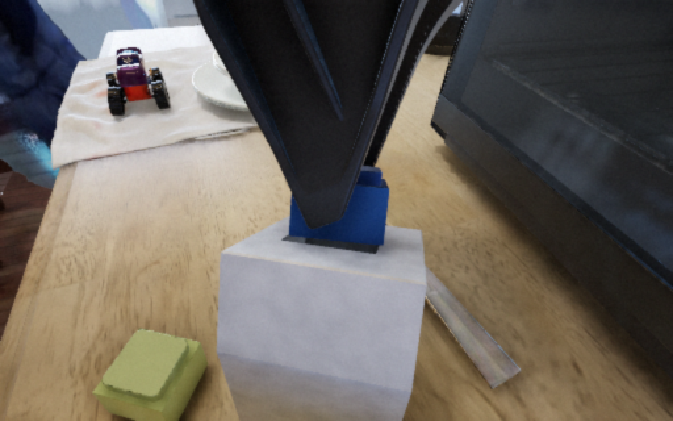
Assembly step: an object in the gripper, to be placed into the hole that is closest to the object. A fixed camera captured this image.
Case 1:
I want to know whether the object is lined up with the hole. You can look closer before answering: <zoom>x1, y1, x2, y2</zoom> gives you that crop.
<zoom>250, 140, 430, 320</zoom>
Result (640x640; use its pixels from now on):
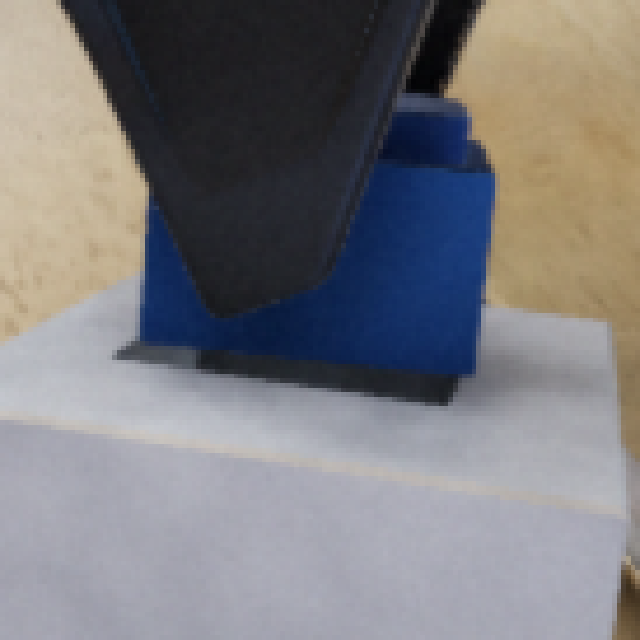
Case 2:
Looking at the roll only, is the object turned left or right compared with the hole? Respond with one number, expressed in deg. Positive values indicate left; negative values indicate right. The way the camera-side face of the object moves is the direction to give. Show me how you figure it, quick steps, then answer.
Across its leading end, its midline runs from (167, 307) to (468, 337)
Matched to the hole, that would run from (172, 303) to (468, 342)
So it's rolled about 7° right
Final answer: -7
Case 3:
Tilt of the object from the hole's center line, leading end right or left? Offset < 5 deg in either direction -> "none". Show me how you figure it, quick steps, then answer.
Leading end at (317, 322)
10 mm back along its center line: (325, 229)
If it were straight, that would be at (326, 229)
The difference has a component of 0.8 px left
At about 9.61 px/mm, that's 0.8 / 9.61 = 0.1 mm
Its rear end leans asin(0.1 / 10) = 1° that way, so its leading end points right
Final answer: none
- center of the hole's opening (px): (309, 343)
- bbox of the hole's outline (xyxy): [109, 294, 477, 407]
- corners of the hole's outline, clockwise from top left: (109, 357), (202, 294), (477, 331), (449, 407)
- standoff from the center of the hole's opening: 2.3 mm
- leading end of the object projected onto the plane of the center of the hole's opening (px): (315, 343)
